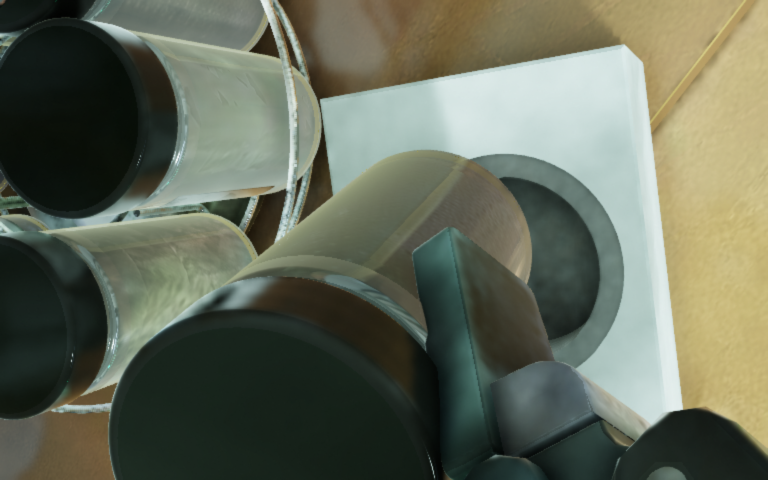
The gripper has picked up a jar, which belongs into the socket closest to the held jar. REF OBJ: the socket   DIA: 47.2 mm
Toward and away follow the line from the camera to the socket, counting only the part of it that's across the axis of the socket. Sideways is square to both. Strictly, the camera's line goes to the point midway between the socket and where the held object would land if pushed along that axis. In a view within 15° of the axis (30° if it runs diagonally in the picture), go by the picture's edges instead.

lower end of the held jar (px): (432, 246)
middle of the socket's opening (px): (503, 272)
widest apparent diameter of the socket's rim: 191 px
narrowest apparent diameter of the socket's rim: 182 px
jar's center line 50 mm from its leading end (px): (363, 342)
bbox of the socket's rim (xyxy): [413, 177, 599, 364]
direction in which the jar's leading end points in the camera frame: [0.28, -0.31, 0.91]
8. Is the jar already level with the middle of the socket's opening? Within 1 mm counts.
no
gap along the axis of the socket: 0.032 m
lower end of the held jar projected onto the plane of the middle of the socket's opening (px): (471, 232)
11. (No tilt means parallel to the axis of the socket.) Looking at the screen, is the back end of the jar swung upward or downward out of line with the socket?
downward
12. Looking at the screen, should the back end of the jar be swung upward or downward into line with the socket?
upward
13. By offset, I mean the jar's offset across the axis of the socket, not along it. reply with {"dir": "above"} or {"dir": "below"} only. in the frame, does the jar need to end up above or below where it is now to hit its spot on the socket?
{"dir": "below"}
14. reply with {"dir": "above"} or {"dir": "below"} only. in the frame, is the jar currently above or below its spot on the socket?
{"dir": "above"}
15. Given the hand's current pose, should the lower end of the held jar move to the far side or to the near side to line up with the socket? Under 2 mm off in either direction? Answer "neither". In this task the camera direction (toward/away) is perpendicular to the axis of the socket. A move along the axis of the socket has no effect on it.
near side
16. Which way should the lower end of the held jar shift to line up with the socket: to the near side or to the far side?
near side
